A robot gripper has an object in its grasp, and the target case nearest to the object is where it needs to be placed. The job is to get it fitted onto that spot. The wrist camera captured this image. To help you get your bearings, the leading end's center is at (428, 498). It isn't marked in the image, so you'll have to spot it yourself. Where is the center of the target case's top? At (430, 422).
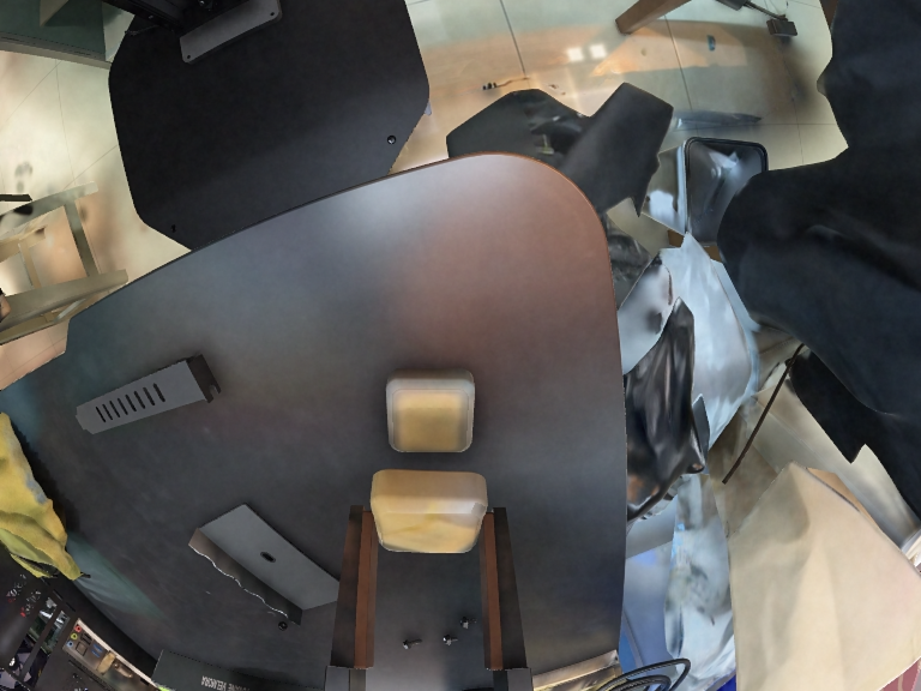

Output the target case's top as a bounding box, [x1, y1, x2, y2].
[389, 387, 471, 454]
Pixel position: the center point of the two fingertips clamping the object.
(428, 519)
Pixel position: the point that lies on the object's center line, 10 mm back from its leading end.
(428, 525)
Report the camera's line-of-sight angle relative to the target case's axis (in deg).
33°
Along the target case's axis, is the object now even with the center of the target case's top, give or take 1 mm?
No
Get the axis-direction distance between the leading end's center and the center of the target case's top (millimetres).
35.0 mm
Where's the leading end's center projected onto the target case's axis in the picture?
(429, 483)
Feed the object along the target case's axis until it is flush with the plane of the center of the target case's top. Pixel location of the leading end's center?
(429, 436)
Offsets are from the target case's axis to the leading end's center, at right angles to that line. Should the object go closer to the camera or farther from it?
Closer
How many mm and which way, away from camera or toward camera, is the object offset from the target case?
6.4 mm away from the camera.
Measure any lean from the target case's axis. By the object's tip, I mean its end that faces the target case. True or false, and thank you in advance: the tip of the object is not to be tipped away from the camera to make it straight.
False
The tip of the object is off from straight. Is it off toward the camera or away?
toward
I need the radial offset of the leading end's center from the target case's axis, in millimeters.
6.4 mm
